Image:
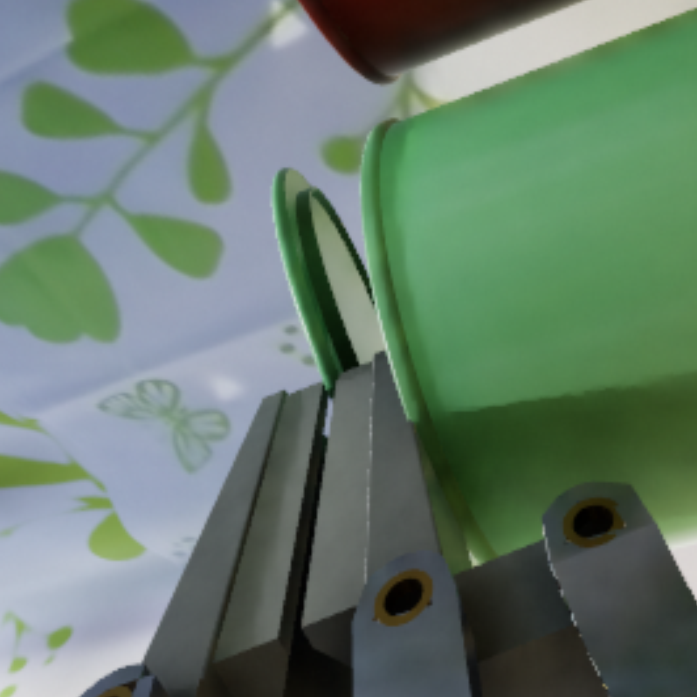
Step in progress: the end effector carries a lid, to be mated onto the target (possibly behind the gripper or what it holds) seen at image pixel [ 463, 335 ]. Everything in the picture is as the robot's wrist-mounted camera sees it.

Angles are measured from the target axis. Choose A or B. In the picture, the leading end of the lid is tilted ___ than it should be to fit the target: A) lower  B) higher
B
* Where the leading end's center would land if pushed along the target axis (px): (460, 294)
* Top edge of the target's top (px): (397, 124)
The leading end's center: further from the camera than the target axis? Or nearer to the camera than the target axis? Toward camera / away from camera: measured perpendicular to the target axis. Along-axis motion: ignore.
Further
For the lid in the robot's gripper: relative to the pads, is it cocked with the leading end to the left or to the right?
Right
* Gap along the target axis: 24.4 mm
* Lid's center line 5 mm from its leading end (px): (352, 331)
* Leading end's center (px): (371, 324)
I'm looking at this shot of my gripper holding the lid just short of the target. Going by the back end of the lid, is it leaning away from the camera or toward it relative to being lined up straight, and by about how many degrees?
Toward the camera, 13°
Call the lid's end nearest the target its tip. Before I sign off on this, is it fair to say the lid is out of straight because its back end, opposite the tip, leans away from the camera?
No
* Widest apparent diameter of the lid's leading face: 305 px
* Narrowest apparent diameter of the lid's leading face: 42 px
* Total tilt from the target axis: 14 deg
